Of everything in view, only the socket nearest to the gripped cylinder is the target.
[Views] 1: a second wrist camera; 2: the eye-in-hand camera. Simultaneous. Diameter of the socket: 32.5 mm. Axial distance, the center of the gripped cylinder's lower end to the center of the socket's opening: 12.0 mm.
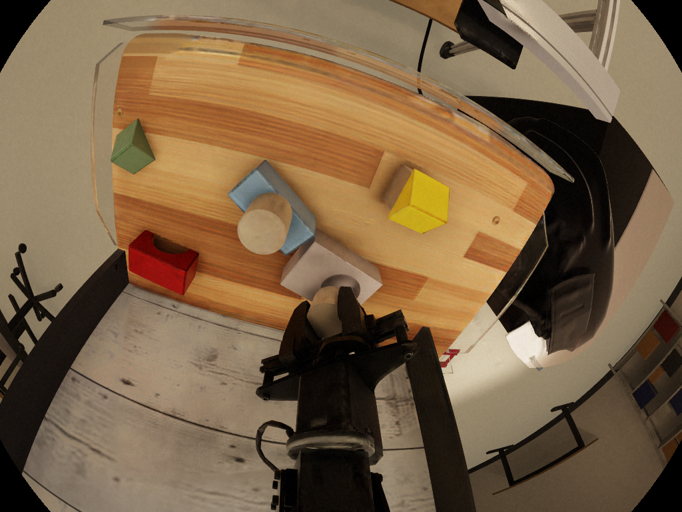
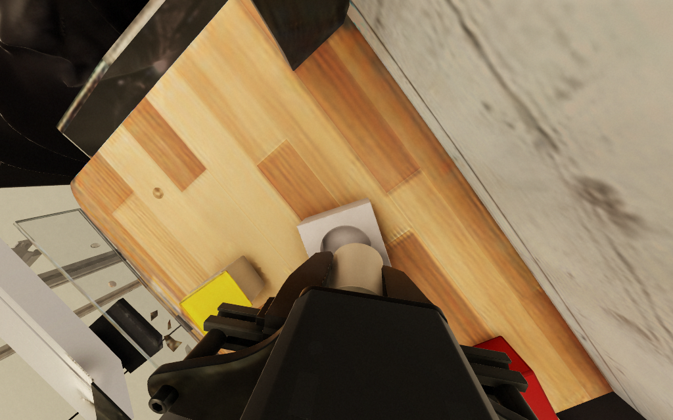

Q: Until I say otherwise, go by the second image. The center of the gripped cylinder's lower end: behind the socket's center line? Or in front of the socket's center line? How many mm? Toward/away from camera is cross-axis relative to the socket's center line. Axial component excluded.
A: Behind, 1.9 mm
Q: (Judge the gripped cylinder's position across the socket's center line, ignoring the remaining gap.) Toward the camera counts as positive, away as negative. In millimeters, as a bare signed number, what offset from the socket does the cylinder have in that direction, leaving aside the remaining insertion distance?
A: -1.9
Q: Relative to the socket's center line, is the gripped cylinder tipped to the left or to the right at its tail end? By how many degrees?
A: Left, 3°
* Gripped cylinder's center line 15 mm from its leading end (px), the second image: [355, 283]
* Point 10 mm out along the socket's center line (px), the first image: [340, 299]
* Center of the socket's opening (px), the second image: [346, 250]
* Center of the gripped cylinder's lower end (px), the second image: [357, 262]
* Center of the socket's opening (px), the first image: [340, 290]
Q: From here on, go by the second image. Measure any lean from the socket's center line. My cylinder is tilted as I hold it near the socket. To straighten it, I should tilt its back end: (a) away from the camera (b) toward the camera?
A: b
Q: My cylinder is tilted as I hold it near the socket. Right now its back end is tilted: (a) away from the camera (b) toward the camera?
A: a
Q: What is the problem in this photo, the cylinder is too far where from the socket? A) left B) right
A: B
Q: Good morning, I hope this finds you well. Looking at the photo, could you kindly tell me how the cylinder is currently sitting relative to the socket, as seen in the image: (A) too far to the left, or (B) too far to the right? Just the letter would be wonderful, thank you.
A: B
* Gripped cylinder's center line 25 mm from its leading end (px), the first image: [327, 318]
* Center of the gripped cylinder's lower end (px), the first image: [331, 302]
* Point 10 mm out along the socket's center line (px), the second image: [345, 257]
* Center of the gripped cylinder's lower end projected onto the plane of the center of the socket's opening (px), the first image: [331, 292]
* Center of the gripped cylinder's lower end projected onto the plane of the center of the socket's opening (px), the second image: [357, 254]
